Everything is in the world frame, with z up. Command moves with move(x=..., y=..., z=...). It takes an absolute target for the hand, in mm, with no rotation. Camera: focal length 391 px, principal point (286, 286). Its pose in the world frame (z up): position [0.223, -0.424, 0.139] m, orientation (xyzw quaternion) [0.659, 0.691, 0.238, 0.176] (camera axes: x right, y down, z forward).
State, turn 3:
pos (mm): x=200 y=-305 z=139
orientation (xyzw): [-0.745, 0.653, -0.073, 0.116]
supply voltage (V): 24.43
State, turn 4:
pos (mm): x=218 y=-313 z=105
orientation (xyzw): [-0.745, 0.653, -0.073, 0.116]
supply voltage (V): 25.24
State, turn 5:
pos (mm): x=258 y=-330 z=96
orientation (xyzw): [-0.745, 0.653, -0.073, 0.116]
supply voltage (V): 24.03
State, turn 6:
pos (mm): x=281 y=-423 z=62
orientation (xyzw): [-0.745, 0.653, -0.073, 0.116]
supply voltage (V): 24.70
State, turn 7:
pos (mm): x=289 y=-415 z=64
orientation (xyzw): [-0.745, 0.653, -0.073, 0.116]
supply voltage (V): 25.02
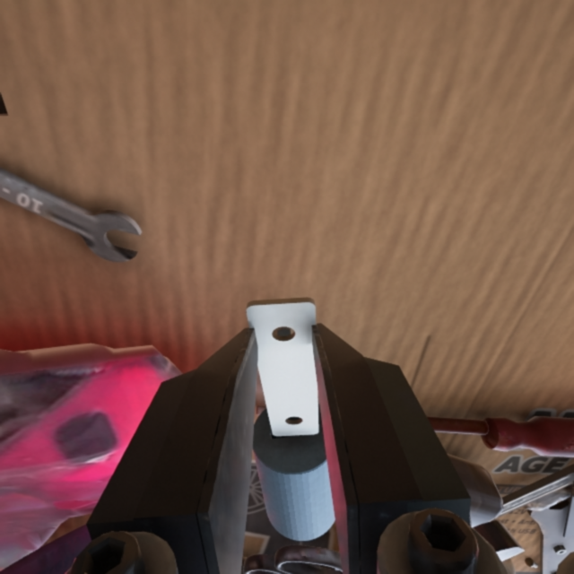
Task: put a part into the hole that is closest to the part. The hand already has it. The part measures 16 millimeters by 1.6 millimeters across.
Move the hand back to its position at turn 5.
move(x=258, y=-330, z=96)

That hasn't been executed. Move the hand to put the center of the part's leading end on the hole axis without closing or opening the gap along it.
move(x=289, y=-415, z=58)

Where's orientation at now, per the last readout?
[-0.745, 0.653, -0.073, 0.116]
